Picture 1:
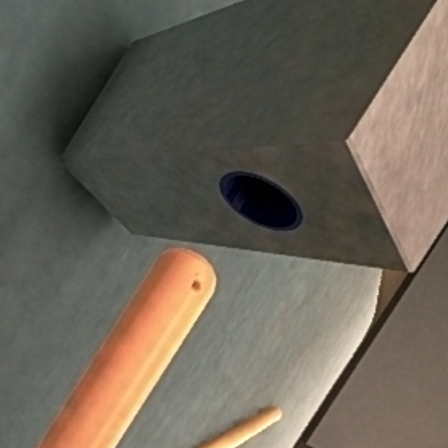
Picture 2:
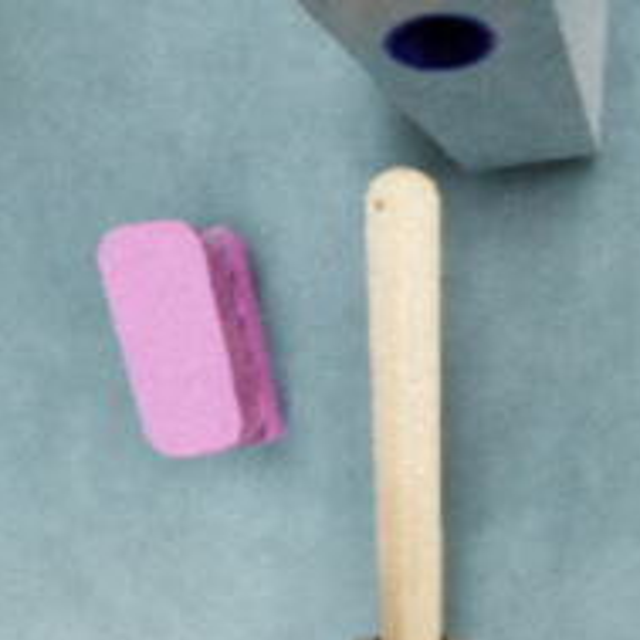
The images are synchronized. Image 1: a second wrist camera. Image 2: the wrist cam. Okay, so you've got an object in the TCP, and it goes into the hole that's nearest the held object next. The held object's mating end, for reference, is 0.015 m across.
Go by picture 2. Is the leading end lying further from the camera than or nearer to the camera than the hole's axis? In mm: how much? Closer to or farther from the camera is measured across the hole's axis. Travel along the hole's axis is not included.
further, 2 mm
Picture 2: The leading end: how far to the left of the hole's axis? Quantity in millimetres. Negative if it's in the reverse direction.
8
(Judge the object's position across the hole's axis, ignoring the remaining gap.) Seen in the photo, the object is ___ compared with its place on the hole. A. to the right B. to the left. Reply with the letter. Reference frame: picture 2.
B
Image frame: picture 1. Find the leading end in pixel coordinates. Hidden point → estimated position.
x=196, y=257
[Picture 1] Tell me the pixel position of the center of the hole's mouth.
x=259, y=202
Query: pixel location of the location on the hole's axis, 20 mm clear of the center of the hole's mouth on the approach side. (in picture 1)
x=213, y=274
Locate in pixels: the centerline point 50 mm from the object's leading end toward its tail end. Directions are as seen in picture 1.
x=78, y=443
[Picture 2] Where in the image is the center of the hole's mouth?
x=440, y=44
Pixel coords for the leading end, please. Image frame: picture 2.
x=401, y=172
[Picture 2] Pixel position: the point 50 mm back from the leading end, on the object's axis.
x=406, y=423
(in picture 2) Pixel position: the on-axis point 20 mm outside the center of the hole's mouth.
x=440, y=164
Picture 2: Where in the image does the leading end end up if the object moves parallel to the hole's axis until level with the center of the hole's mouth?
x=399, y=51
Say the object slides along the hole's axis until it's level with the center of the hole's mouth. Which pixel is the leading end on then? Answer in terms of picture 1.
x=246, y=179
